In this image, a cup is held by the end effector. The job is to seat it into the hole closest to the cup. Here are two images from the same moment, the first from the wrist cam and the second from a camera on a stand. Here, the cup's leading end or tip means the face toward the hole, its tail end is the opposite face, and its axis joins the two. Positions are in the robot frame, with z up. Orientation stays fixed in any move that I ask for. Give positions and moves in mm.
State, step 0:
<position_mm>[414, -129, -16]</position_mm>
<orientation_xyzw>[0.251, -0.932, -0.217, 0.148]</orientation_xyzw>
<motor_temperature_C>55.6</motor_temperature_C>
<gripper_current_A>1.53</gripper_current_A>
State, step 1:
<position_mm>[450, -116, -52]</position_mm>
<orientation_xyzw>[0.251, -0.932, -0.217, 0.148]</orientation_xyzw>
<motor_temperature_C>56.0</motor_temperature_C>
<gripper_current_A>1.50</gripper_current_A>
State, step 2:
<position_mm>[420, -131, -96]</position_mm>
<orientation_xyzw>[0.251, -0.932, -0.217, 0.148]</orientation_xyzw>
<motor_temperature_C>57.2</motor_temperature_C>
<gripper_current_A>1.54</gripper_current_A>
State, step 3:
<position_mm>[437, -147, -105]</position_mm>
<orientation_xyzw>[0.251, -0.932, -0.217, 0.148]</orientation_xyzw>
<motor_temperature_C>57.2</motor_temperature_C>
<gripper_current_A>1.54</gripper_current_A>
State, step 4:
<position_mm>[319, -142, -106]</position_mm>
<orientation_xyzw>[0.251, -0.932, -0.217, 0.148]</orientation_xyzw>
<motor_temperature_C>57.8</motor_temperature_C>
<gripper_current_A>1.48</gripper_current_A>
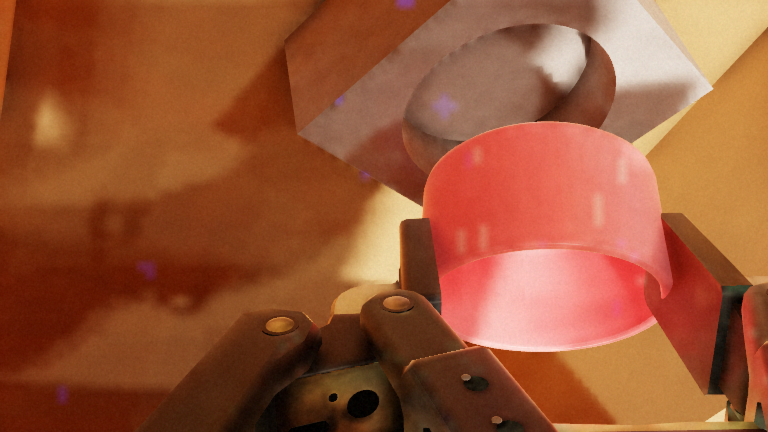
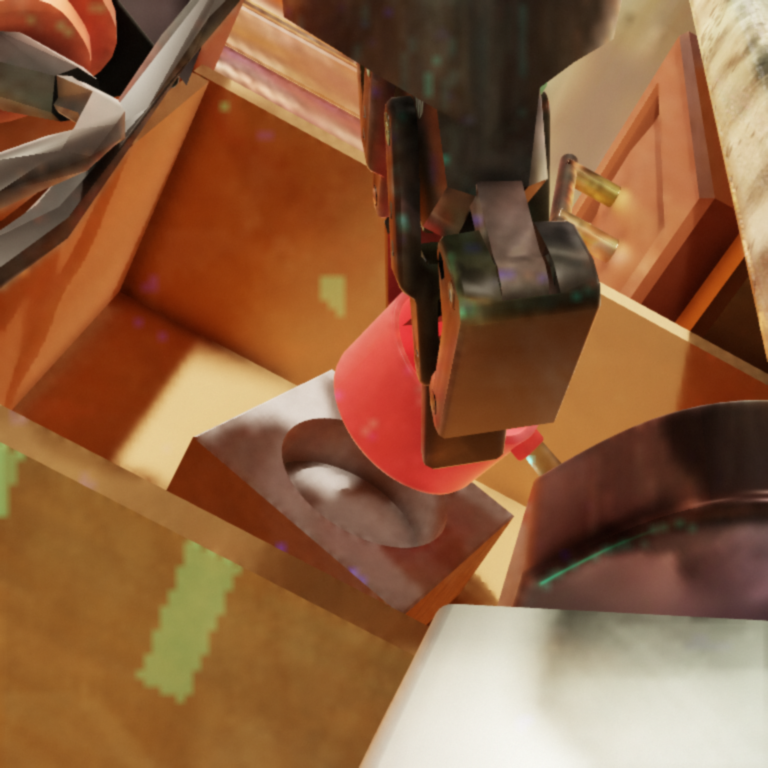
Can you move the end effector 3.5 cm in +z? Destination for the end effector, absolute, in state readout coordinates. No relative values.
[319, -142, -71]

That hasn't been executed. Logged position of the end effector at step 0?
[414, -129, -16]

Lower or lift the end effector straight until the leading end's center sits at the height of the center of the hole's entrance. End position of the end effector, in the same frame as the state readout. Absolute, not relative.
[319, -142, -130]
